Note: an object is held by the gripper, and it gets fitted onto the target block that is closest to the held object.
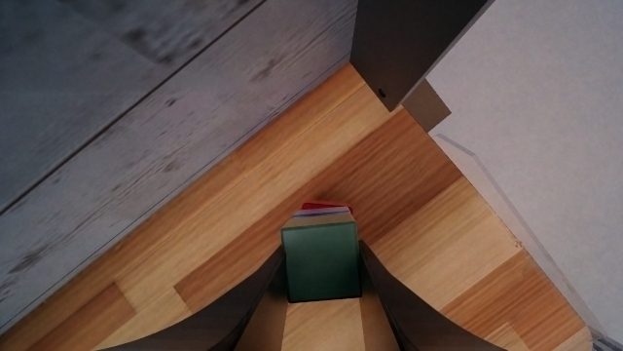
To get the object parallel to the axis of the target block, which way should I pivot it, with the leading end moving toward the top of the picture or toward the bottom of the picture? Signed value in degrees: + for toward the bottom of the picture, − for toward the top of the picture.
0.8

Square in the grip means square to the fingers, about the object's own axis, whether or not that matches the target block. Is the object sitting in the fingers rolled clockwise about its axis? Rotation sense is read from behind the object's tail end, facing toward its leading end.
No

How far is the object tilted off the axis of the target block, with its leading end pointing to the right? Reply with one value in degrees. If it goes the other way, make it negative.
-0.6

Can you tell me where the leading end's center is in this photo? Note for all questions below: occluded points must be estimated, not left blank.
[323, 246]

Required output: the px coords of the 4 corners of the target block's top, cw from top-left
[291, 215], [350, 210], [355, 271], [296, 275]

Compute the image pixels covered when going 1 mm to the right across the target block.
2.0

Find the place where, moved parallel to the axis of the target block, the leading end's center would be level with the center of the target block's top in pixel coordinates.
[323, 243]
